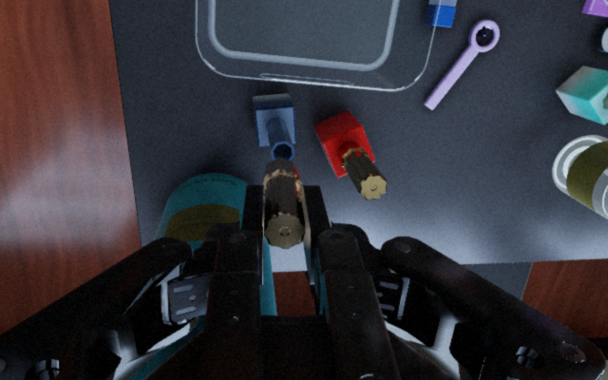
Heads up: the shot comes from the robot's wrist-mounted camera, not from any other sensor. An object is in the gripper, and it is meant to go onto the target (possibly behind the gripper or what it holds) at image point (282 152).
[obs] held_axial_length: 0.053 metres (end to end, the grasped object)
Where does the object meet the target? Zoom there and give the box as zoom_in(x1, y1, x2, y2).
zoom_in(230, 110, 350, 230)
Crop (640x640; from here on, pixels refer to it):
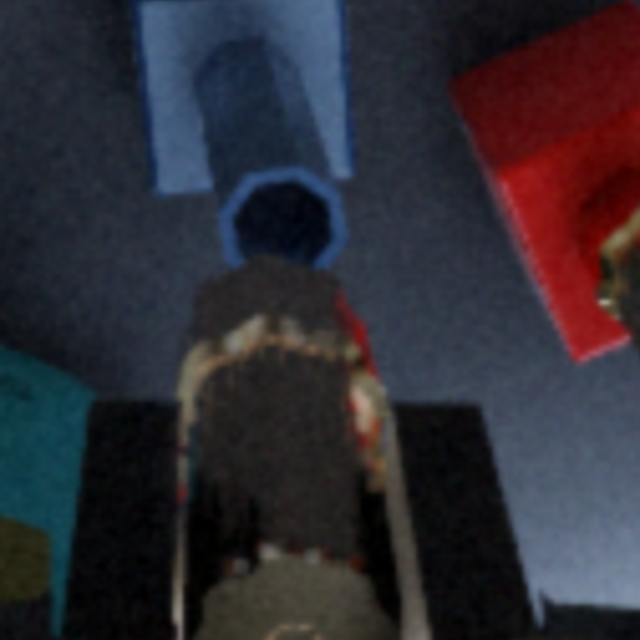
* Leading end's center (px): (271, 341)
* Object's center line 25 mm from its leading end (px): (280, 465)
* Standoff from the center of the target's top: 28.9 mm
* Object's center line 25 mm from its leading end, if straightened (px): (297, 461)
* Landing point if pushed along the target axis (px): (248, 231)
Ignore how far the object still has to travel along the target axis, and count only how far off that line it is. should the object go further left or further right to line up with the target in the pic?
further right
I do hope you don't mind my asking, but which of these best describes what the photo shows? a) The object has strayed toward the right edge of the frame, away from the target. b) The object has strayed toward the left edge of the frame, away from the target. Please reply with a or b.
b
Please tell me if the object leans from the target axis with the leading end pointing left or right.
Right
